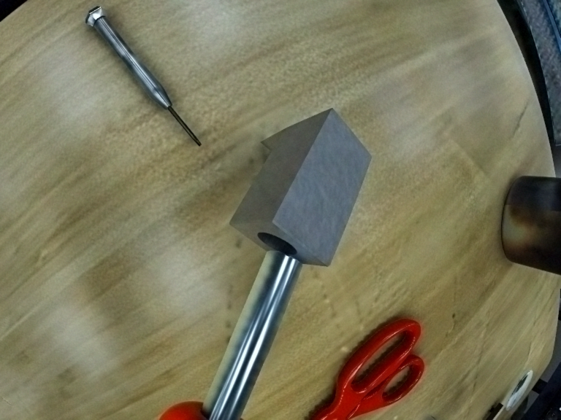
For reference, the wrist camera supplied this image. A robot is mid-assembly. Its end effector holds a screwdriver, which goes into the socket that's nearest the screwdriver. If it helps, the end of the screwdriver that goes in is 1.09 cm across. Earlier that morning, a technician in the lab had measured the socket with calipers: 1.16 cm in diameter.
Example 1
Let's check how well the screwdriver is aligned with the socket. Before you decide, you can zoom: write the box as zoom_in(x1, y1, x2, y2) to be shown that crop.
zoom_in(160, 180, 350, 370)
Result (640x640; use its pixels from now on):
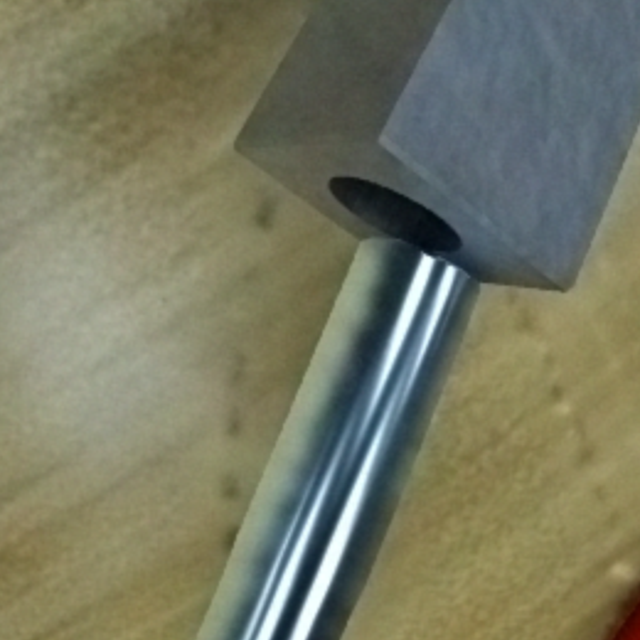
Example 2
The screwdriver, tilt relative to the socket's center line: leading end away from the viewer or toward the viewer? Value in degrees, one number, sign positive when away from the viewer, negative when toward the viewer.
-1
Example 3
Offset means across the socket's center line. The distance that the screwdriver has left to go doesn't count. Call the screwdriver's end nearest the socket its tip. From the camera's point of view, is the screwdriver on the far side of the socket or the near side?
The far side
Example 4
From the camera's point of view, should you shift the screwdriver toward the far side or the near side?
The near side
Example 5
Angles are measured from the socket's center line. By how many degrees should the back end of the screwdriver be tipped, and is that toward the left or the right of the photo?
4°, toward the left.
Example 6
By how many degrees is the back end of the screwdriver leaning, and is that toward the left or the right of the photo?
4°, toward the right.
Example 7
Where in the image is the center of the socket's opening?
(394, 215)
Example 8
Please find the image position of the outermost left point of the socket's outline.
(327, 182)
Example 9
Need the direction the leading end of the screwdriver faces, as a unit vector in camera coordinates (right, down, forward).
[0.37, -0.85, 0.38]
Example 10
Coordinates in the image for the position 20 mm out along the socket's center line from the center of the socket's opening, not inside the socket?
(276, 446)
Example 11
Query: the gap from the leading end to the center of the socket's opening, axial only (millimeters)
0.9 mm
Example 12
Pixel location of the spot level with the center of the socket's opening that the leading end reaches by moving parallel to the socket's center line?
(426, 253)
